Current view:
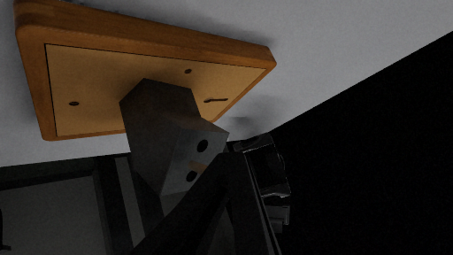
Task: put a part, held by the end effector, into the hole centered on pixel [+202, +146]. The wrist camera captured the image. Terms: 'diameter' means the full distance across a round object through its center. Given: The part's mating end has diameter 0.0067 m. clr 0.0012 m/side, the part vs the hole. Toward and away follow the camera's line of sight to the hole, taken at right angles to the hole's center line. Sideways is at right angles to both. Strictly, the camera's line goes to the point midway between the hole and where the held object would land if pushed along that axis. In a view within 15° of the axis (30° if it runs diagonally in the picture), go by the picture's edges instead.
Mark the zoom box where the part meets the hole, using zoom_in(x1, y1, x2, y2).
zoom_in(120, 100, 220, 200)
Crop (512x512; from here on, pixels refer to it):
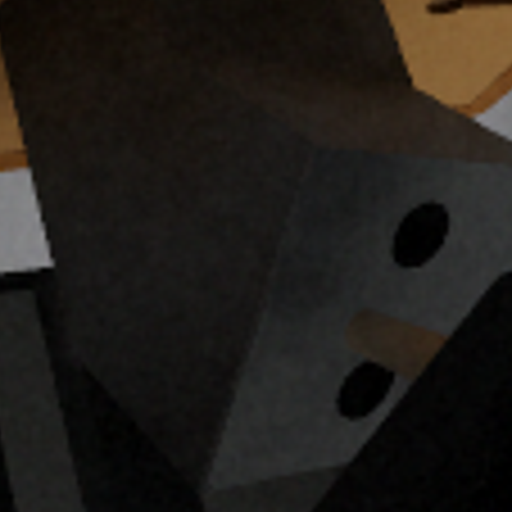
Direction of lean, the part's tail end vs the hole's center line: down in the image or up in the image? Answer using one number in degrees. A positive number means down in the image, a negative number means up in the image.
-11
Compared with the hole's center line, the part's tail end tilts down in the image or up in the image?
up
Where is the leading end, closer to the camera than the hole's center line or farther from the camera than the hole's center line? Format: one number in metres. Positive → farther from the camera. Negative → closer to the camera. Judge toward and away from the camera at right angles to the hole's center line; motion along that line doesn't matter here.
-0.006
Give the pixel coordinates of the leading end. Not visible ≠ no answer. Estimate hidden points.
(361, 329)
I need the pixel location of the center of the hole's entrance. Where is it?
(421, 235)
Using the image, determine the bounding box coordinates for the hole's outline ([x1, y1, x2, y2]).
[391, 201, 449, 268]
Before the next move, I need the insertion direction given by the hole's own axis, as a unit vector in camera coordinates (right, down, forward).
[-0.71, -0.38, 0.60]
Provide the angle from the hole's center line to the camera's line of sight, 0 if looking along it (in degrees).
50°
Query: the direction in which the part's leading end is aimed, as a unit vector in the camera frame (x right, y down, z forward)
[-0.77, -0.18, 0.61]
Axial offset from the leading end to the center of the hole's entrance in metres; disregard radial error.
0.006 m
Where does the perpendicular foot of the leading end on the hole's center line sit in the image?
(454, 257)
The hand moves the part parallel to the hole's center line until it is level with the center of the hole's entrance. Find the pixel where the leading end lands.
(328, 303)
